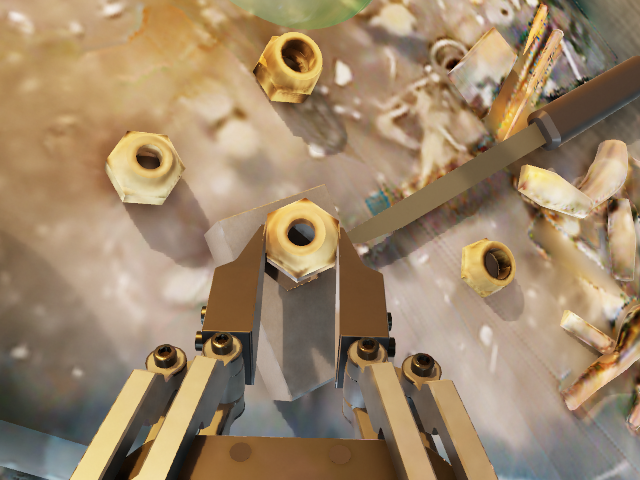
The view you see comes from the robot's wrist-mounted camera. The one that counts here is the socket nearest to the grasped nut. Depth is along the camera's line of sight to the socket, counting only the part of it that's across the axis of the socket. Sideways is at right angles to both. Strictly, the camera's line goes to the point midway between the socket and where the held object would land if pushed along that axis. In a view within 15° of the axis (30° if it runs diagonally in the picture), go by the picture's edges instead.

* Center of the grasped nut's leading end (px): [301, 243]
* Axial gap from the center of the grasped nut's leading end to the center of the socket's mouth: 11 mm
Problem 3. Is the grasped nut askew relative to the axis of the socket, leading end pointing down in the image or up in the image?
Down
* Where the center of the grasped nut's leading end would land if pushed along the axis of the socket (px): [290, 249]
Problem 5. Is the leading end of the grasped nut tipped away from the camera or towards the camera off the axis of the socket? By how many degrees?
Away, 18 degrees
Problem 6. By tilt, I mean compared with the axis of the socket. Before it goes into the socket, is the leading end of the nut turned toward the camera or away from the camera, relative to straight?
away
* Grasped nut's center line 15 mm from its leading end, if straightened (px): [317, 234]
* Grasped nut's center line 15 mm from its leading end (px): [301, 234]
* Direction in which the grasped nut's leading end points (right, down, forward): [-0.03, 0.21, 0.98]
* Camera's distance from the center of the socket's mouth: 22.3 cm
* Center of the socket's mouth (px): [291, 251]
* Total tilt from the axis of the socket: 21 degrees
